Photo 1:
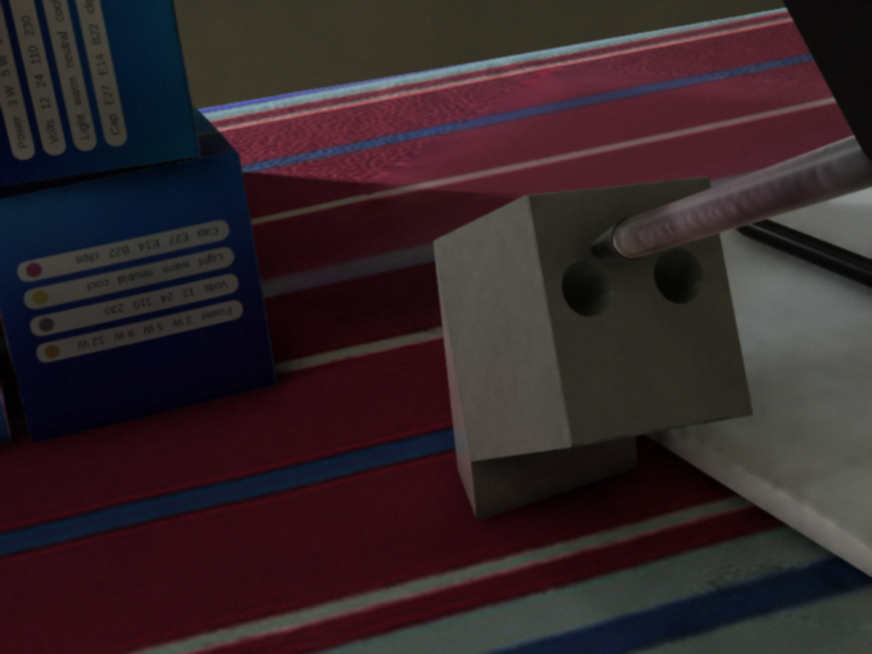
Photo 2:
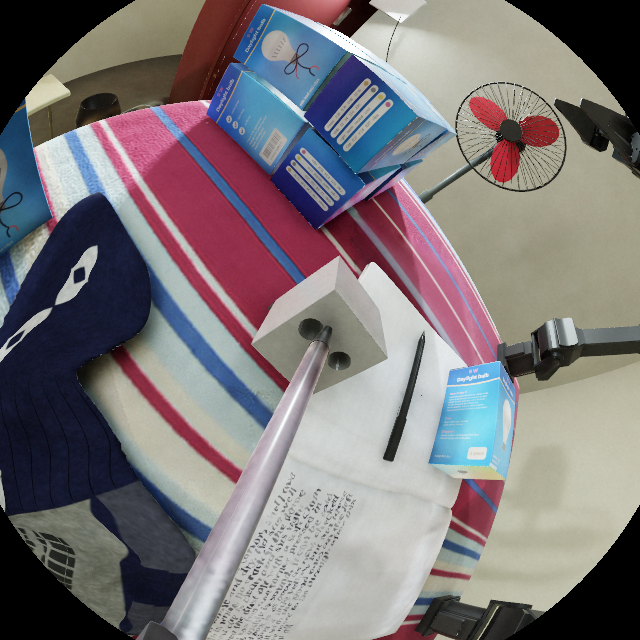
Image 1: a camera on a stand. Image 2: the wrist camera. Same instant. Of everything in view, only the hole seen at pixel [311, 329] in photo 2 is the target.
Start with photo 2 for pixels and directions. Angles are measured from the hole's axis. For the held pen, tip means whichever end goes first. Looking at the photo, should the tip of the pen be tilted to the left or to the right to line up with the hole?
To the left.
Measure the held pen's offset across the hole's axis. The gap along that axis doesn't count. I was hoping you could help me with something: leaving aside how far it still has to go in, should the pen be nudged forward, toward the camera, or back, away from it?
back
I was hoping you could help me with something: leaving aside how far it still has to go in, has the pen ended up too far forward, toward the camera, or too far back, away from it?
forward
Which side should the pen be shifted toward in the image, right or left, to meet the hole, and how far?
Left, 7.1 mm
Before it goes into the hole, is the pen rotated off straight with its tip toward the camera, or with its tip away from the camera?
It's rotated with its tip away from the camera.
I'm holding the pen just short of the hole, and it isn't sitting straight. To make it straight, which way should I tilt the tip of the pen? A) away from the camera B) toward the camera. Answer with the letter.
B
